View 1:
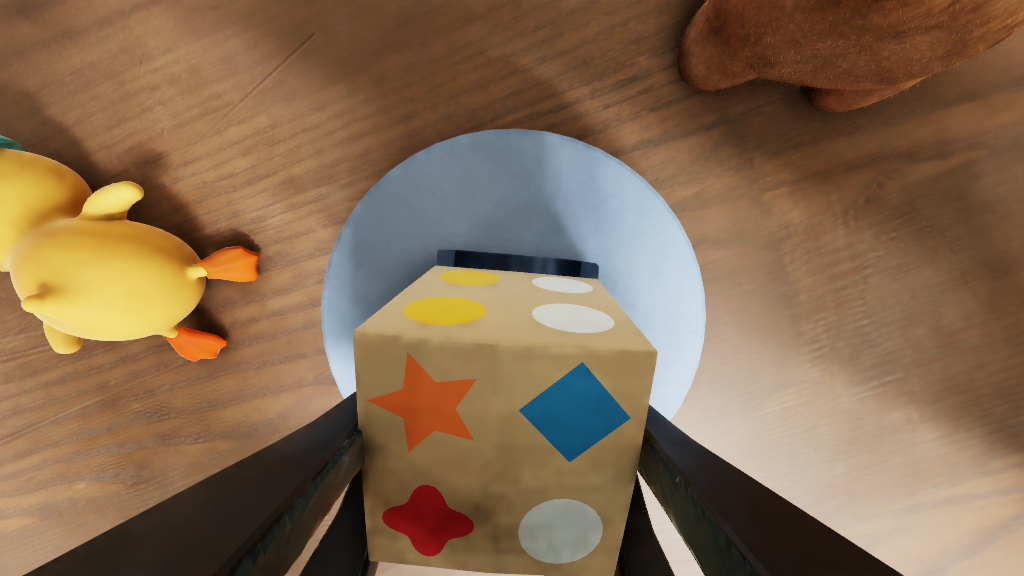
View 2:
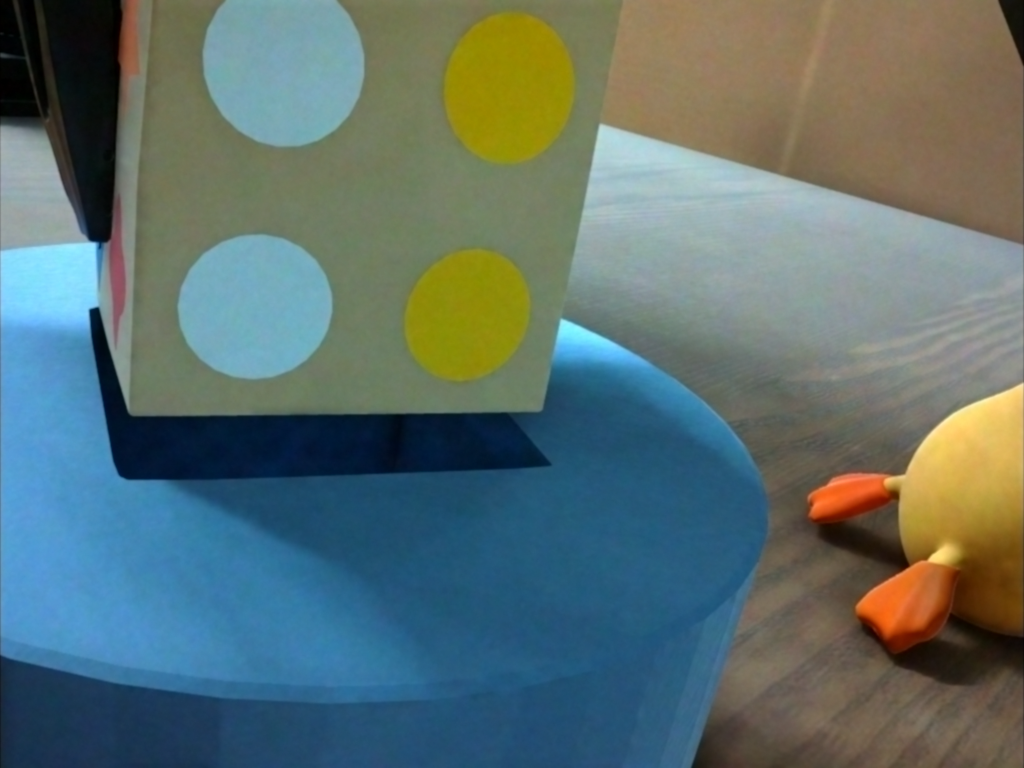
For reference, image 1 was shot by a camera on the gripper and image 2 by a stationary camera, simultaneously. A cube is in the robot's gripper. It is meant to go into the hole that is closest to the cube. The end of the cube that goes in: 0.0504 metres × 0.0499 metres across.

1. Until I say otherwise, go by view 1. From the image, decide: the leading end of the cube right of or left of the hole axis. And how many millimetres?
Left, 0.2 mm
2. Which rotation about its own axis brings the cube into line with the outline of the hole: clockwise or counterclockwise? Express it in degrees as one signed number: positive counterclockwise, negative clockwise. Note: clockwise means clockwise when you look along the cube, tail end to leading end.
-1
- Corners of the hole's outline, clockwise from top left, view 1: (436, 246), (601, 262), (578, 413), (428, 398)
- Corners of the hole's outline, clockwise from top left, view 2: (86, 304), (422, 319), (559, 469), (113, 482)
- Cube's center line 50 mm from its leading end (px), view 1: (499, 470)
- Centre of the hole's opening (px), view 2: (305, 381)
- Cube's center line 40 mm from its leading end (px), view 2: (333, 41)
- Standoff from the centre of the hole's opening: 2.3 mm
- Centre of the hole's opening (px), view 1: (510, 334)
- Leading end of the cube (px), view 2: (302, 355)
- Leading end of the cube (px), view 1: (509, 346)
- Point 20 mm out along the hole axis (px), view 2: (324, 233)
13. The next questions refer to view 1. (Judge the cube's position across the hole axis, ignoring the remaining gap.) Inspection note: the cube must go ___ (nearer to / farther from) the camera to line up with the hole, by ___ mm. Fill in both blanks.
Nearer to, 3.3 mm
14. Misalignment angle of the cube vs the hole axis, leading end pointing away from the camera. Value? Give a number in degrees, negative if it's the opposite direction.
-5
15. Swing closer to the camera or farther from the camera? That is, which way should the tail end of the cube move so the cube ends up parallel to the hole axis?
Closer
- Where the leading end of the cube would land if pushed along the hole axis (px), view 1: (509, 343)
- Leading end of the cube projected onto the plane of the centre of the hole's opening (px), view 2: (300, 371)
